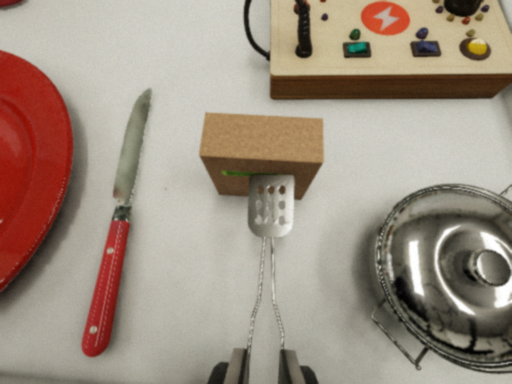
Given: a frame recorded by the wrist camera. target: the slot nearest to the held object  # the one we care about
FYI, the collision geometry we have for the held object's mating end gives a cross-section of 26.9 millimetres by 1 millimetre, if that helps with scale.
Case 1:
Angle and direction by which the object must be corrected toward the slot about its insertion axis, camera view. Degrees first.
7° clockwise
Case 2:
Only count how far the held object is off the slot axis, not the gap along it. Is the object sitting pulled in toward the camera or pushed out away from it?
Pulled in toward the camera, 3 mm.
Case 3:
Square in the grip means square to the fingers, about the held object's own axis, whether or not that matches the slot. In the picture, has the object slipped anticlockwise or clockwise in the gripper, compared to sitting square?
anticlockwise
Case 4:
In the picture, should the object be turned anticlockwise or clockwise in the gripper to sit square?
clockwise
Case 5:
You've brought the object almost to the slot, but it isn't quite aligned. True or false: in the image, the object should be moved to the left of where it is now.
True
